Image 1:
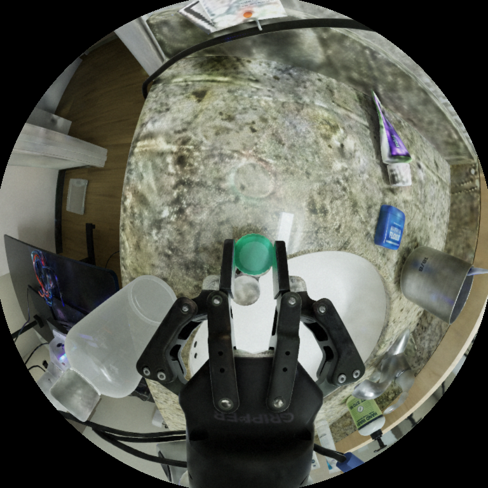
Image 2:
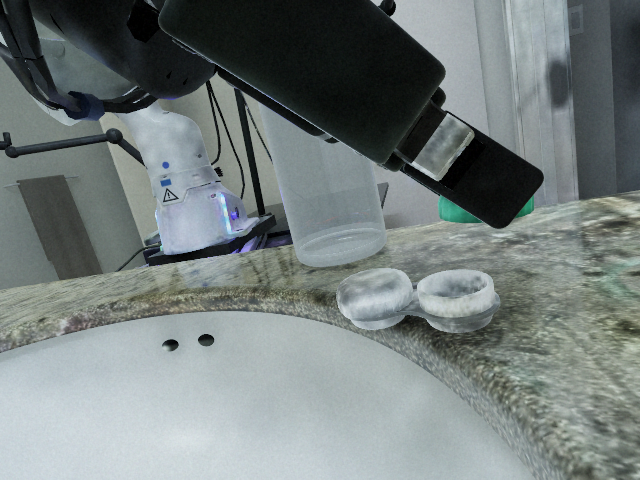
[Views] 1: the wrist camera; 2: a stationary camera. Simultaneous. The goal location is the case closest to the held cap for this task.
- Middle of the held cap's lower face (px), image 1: (253, 253)
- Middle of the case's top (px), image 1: (257, 263)
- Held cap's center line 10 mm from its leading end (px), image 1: (254, 256)
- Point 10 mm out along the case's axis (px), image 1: (258, 267)
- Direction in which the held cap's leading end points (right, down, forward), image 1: [0.00, -0.14, 0.99]
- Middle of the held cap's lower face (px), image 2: (484, 212)
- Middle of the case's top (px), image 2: (453, 282)
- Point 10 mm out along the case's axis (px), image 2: (449, 257)
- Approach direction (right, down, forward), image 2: [0.22, 0.95, 0.23]
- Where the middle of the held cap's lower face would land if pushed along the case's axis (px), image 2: (491, 270)
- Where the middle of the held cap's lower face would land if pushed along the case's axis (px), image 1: (251, 247)

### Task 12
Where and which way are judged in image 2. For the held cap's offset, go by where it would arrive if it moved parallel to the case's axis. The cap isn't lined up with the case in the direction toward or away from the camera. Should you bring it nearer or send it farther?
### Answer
Nearer

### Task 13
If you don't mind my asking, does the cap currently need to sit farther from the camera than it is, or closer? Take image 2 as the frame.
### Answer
closer
